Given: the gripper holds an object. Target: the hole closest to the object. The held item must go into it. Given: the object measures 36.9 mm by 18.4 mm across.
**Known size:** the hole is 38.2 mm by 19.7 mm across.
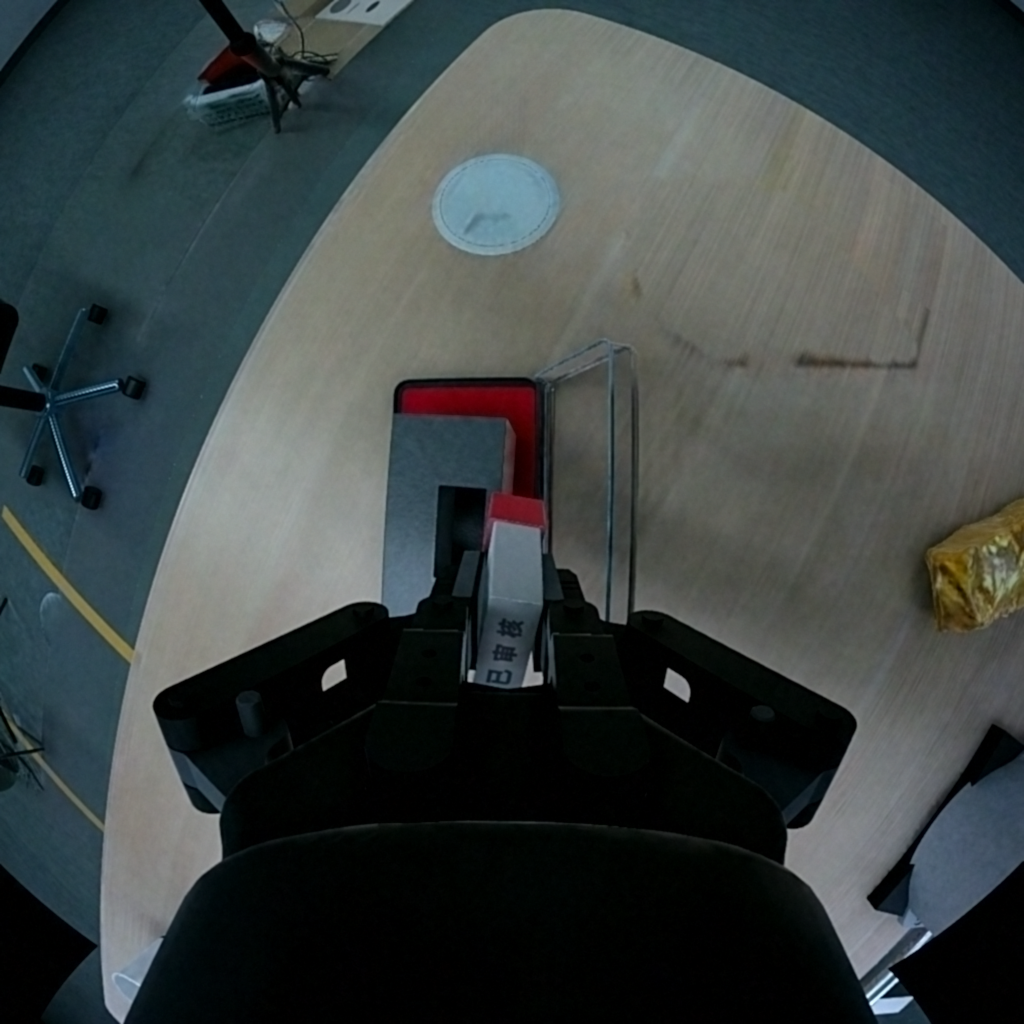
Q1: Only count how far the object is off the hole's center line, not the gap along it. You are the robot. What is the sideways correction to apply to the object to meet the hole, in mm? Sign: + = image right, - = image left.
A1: -21.4 mm

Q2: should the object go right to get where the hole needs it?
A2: no

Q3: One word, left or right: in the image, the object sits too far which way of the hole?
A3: right

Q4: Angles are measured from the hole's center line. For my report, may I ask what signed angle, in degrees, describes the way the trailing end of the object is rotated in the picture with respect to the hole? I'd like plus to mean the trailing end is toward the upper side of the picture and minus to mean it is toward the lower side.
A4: -22°

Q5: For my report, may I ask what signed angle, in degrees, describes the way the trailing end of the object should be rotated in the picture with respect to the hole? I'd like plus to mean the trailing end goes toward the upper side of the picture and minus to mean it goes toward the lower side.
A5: +22°

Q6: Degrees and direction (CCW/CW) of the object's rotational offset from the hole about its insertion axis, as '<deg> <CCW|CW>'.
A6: 7 CW

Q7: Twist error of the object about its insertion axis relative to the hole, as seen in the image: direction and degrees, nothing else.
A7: clockwise 7°

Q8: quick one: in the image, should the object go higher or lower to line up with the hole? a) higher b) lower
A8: a

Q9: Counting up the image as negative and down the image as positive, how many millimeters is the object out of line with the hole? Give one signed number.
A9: +1.7 mm

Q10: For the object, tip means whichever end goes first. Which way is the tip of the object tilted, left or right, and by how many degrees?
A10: Left, 3 degrees

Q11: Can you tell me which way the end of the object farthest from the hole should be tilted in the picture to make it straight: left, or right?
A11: Left
